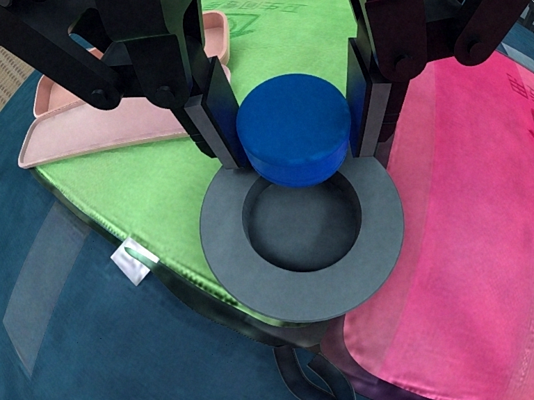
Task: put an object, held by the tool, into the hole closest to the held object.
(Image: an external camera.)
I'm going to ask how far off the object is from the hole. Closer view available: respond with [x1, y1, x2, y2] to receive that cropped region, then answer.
[130, 30, 460, 360]
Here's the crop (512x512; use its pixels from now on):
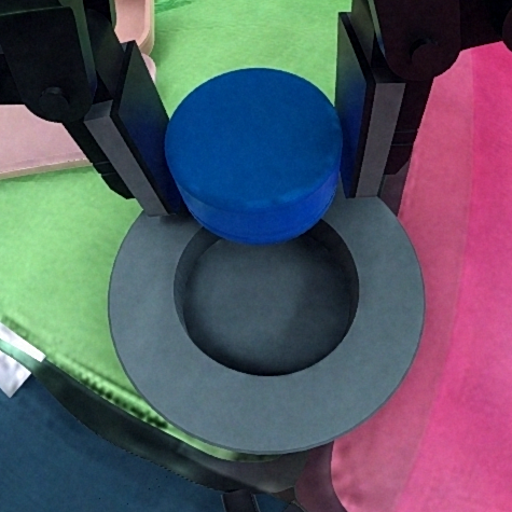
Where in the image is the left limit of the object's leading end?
[181, 177]
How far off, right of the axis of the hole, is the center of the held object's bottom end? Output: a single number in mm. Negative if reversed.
-1.5
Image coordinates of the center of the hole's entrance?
[266, 281]
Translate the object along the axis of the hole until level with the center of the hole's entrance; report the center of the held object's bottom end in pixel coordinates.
[259, 180]
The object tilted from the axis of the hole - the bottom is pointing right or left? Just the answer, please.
right
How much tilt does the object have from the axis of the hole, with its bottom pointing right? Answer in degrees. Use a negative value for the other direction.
3
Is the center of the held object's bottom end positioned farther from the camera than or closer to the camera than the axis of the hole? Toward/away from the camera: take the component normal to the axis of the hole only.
farther
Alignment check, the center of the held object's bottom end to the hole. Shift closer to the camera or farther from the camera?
closer
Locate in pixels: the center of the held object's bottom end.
[258, 172]
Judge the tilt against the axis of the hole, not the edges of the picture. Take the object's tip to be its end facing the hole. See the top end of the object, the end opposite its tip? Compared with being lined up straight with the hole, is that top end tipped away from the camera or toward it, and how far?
Toward the camera, 8 degrees.
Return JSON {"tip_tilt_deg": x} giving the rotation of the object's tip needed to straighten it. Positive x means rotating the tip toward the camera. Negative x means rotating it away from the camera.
{"tip_tilt_deg": 8}
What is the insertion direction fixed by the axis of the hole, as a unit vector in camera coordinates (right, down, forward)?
[0.12, 0.42, 0.90]
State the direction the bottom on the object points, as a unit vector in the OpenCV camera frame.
[0.18, 0.30, 0.94]
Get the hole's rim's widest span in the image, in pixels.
186 px
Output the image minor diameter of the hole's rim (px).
172 px
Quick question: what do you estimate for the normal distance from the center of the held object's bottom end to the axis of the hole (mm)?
28.7 mm
